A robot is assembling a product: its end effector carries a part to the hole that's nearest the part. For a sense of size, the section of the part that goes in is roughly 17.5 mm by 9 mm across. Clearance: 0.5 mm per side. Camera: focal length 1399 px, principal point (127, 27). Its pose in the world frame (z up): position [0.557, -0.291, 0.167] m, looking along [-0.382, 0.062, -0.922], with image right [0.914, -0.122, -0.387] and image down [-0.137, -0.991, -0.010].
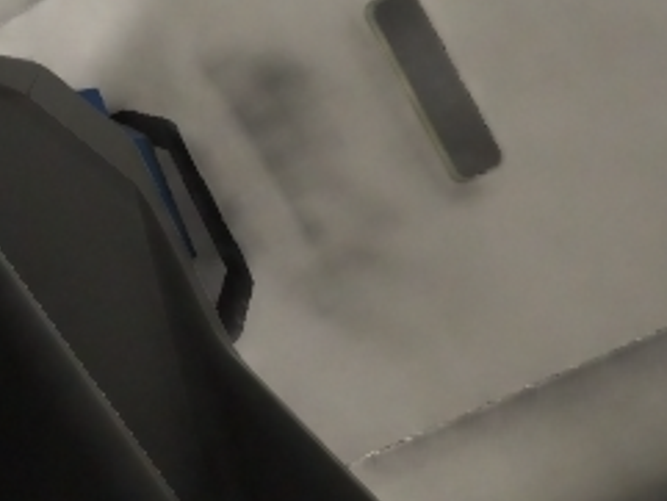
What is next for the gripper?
Twist the part 5 deg counterclockwise, as seen from its tail end. Shift the part 2 mm toward the bottom of the picture. Then slide it straight in.

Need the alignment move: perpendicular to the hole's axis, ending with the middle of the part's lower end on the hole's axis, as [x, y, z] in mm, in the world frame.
[0.3, -2.2, 0.0]

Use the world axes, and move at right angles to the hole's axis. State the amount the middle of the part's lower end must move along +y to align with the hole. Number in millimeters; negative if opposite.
-2

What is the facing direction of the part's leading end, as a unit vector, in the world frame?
[-0.03, 0.02, -1.00]
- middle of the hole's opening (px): (151, 233)
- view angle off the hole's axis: 23 deg
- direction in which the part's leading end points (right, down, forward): [0.36, -0.01, 0.93]
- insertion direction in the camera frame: [0.39, 0.01, 0.92]
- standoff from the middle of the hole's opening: 4 mm
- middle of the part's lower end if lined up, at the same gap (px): (134, 238)
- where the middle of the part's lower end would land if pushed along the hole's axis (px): (146, 209)
